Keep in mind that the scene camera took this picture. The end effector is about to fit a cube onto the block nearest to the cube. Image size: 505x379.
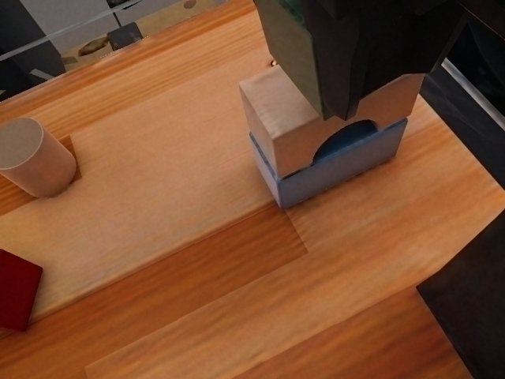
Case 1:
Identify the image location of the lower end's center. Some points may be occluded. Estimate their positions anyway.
(344, 56)

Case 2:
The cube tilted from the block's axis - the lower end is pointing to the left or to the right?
right

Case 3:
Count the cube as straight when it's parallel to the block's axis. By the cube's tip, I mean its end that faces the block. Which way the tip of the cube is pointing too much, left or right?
It points too much to the right.

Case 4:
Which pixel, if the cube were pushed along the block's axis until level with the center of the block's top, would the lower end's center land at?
(338, 127)

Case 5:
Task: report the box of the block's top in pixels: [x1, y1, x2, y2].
[236, 46, 355, 139]

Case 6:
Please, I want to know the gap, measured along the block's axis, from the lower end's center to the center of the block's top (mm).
32

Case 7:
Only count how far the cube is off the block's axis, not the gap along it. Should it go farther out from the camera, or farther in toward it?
Farther out from the camera, 16 mm.

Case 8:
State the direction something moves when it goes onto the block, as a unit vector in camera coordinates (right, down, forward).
[0.14, 0.45, 0.88]

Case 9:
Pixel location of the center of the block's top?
(293, 90)

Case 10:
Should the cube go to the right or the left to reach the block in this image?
The left

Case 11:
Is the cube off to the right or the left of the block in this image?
The right

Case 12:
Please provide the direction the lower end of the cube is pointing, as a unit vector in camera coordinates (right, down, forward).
[0.25, 0.41, 0.88]

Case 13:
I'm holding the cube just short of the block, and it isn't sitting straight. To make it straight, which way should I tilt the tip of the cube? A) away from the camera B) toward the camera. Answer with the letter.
B

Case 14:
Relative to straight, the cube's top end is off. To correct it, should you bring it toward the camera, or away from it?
away
